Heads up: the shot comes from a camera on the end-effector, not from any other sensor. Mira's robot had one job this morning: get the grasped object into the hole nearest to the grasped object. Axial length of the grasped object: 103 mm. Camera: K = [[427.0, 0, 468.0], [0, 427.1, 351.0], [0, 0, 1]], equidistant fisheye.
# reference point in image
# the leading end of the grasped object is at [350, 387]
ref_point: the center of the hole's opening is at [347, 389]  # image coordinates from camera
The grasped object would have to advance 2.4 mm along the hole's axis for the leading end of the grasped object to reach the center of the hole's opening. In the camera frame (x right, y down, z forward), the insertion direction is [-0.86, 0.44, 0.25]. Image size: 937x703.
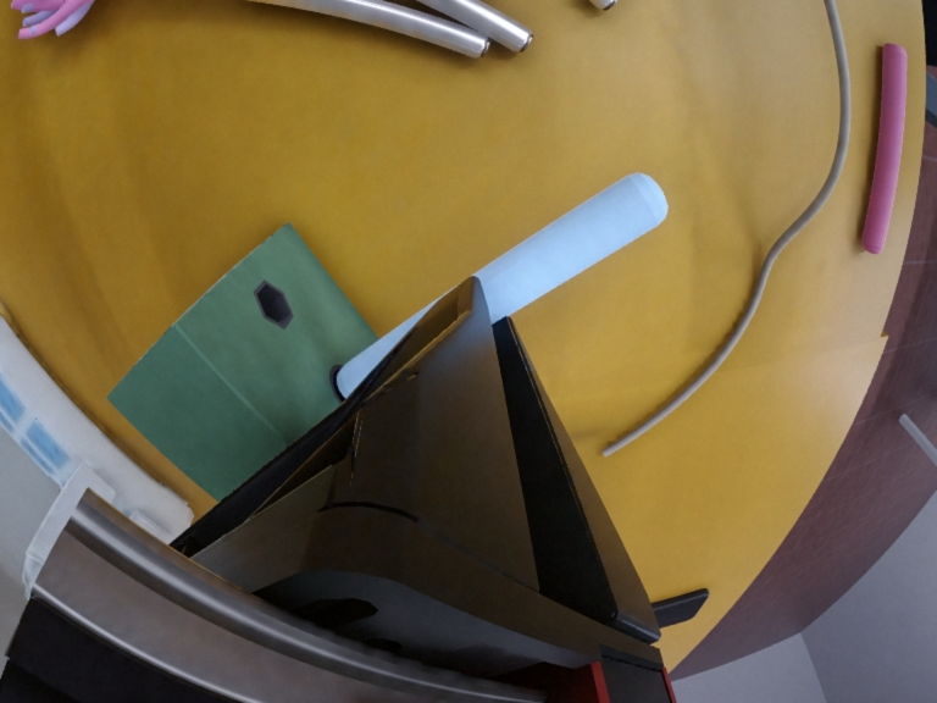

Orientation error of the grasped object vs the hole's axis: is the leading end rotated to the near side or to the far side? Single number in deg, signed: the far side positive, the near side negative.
9
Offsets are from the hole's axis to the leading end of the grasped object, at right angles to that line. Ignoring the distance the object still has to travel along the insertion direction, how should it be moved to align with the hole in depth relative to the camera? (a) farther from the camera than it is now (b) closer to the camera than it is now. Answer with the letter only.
a
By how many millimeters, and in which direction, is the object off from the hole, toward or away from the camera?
1.9 mm toward the camera
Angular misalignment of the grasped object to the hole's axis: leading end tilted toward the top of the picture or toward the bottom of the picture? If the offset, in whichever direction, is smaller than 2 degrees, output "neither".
Down
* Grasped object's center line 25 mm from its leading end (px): [407, 349]
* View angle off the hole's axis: 59 degrees
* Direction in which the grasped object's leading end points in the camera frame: [-0.78, 0.47, 0.41]
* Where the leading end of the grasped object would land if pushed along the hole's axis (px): [344, 390]
